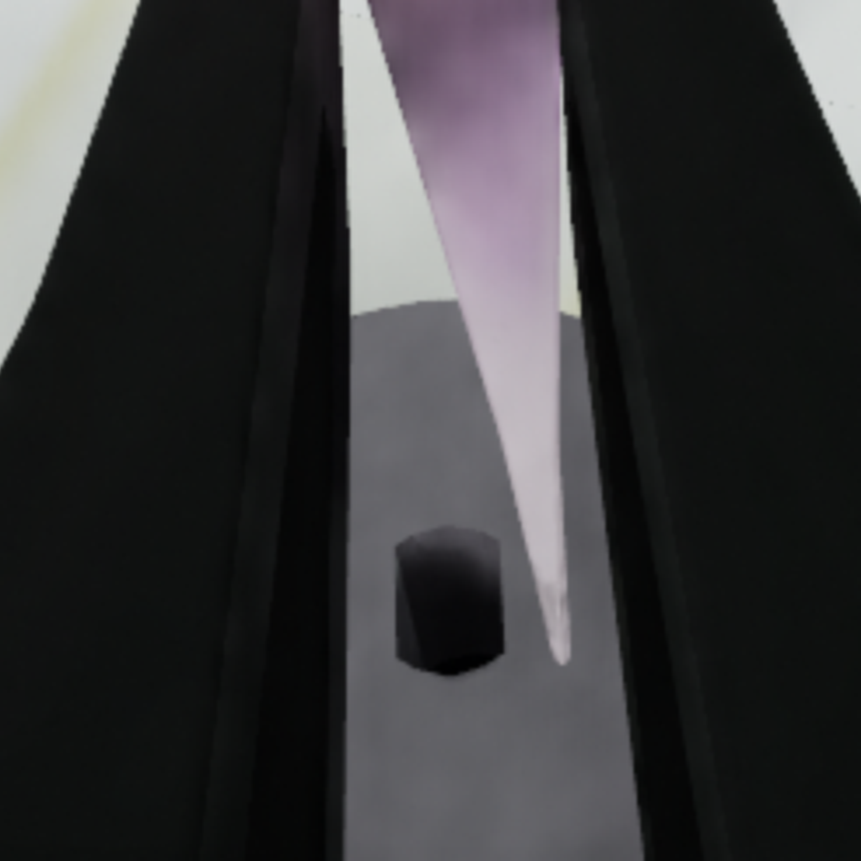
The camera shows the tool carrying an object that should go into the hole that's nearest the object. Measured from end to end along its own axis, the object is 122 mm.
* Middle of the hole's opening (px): [448, 599]
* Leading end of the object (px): [559, 617]
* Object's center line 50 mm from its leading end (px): [476, 61]
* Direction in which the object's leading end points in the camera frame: [0.15, 0.73, 0.67]
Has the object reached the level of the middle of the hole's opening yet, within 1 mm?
No
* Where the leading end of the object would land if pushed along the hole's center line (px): [571, 689]
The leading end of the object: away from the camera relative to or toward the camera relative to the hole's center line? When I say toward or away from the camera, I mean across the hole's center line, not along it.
Toward
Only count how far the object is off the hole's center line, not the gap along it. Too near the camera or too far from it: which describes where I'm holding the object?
Too near the camera.
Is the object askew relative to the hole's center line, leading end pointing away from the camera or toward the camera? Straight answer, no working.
Toward
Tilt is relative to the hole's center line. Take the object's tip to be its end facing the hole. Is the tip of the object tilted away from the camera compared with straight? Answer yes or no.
no
